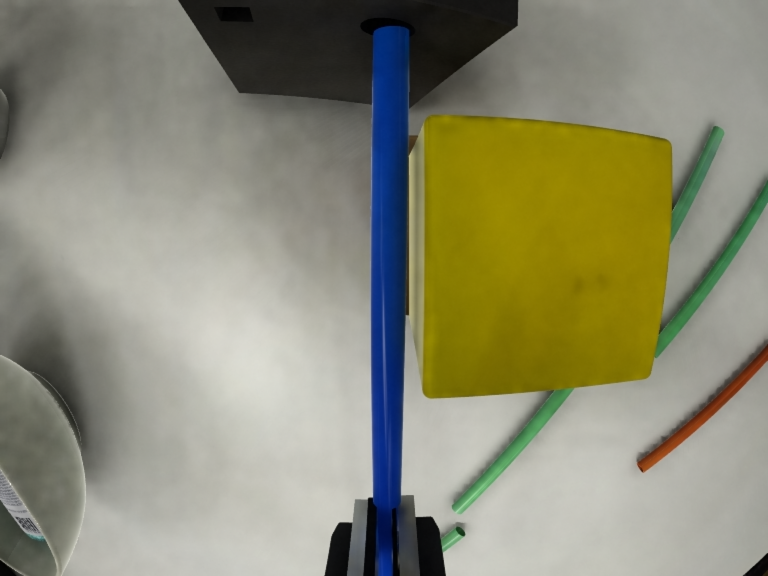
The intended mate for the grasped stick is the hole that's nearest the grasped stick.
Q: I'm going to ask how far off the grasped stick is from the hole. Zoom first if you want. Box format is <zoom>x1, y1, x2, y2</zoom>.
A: <zoom>310, 0, 480, 170</zoom>
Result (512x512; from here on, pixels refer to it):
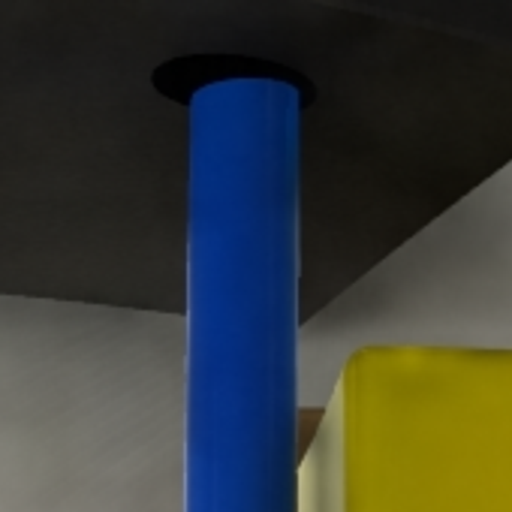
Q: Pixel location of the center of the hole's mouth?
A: [234, 86]
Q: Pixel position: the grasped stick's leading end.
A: [245, 94]
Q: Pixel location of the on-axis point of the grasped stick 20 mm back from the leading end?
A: [246, 339]
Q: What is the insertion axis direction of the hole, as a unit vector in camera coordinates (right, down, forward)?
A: [0.11, -0.97, -0.21]
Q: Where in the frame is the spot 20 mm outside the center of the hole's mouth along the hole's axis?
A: [204, 327]
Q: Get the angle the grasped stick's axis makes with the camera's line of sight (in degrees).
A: 66
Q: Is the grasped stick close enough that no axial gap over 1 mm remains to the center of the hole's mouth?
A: Yes
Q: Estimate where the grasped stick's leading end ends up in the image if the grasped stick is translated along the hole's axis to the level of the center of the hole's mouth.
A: [246, 87]
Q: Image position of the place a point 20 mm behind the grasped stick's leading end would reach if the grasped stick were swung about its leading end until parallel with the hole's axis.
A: [216, 336]
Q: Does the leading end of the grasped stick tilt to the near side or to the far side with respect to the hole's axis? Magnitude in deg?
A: 1 degree to the near side
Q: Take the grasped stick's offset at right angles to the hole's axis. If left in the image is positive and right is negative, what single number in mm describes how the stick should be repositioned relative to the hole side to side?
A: +1 mm
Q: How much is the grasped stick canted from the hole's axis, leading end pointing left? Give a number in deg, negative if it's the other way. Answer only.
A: 6
